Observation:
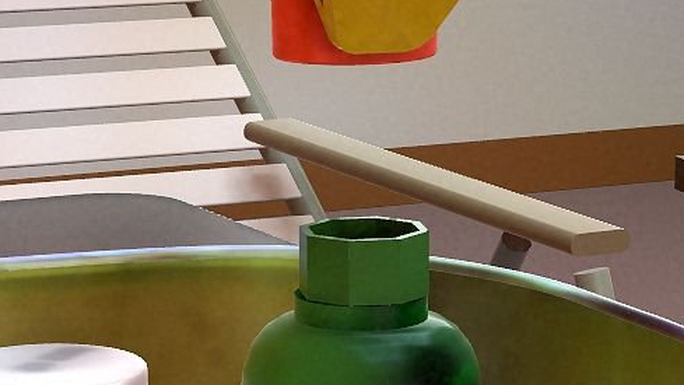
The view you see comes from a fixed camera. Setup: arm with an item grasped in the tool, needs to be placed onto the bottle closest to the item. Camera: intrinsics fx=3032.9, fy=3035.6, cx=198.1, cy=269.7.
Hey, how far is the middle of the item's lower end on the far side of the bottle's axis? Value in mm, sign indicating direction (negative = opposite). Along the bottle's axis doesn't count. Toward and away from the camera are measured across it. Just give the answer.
-0.1
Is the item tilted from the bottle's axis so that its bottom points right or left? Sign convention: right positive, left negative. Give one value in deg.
1
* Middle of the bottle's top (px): (363, 228)
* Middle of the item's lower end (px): (354, 55)
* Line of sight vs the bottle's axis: 79°
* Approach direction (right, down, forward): [0.01, 0.98, 0.20]
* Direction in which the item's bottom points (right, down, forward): [0.02, 0.98, 0.19]
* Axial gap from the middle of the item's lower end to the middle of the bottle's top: 29.2 mm
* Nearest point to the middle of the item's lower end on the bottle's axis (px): (363, 55)
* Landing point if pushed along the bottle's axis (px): (354, 228)
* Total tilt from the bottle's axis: 1°
